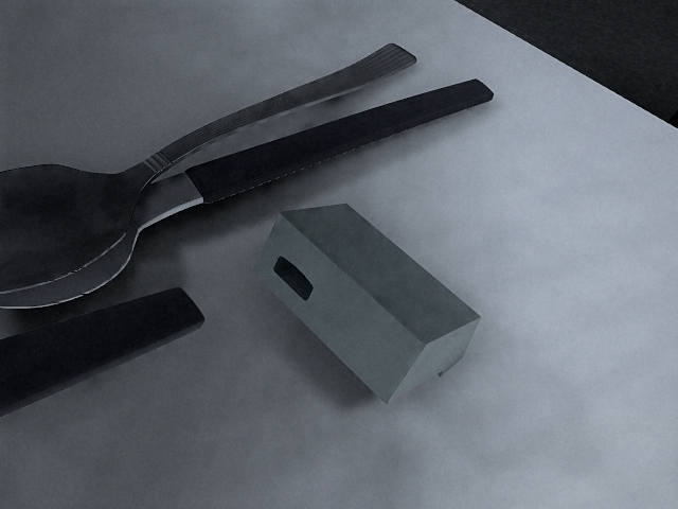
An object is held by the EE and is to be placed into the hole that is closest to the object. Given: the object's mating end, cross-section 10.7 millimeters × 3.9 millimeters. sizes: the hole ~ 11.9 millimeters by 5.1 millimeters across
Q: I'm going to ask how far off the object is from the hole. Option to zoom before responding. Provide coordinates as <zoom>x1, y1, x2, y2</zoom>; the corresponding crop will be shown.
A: <zoom>0, 100, 400, 500</zoom>
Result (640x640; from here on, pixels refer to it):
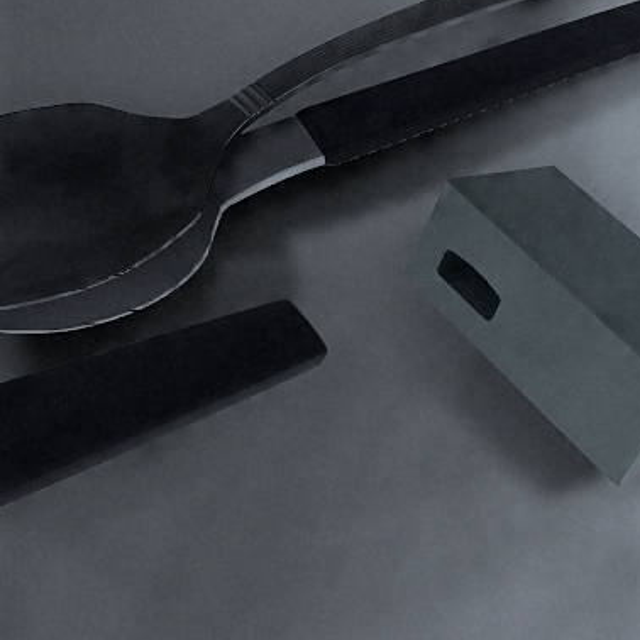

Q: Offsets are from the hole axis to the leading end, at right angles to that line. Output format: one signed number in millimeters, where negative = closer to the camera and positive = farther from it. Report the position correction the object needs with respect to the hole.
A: -4.5

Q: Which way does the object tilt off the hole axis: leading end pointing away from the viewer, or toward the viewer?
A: Toward

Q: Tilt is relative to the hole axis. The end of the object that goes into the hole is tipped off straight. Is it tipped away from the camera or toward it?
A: toward

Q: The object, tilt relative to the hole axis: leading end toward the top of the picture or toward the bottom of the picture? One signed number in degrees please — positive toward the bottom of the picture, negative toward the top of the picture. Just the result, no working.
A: -4.9

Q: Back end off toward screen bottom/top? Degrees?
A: Toward screen bottom, 4.9°

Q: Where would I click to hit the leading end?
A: [310, 327]

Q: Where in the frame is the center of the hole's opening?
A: [468, 283]

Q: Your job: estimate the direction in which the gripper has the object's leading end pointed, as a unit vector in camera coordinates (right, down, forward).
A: [0.68, -0.25, 0.69]

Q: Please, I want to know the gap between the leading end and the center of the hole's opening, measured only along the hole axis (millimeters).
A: 25.5

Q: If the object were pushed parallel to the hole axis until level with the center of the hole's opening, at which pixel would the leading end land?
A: [447, 292]

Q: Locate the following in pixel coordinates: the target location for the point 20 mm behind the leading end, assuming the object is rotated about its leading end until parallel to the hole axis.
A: [169, 364]
